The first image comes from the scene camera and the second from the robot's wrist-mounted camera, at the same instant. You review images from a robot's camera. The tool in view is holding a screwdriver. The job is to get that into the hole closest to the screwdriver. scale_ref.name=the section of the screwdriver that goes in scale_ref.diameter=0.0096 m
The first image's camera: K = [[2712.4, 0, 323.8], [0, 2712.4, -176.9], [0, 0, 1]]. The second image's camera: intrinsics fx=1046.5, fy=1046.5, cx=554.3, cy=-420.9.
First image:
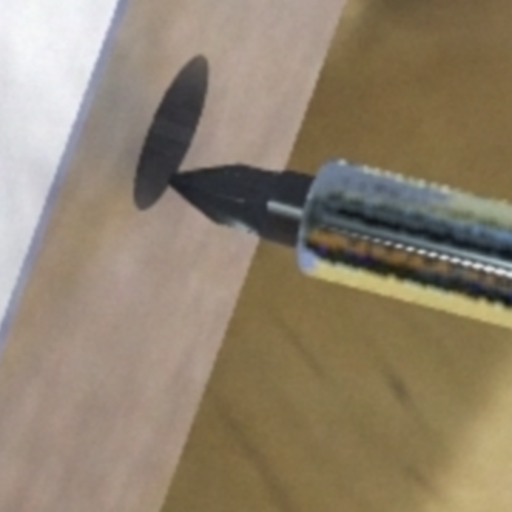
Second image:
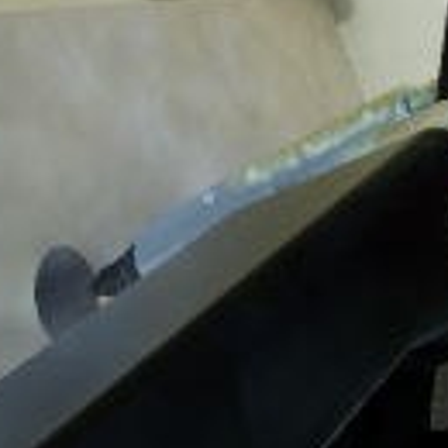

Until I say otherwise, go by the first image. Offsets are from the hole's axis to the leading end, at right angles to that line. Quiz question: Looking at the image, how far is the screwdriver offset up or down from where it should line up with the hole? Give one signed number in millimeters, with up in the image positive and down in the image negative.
-3 mm

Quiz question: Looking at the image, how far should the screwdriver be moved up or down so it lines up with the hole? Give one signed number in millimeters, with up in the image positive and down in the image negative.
+3 mm

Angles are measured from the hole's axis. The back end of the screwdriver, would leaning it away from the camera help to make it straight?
Yes

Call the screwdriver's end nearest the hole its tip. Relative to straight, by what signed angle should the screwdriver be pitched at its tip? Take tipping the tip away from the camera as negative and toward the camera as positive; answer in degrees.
+3°

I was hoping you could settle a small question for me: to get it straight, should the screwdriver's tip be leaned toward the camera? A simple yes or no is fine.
Yes

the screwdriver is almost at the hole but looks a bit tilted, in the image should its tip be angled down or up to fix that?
its tip should be angled up.

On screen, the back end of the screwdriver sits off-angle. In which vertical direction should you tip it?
Down
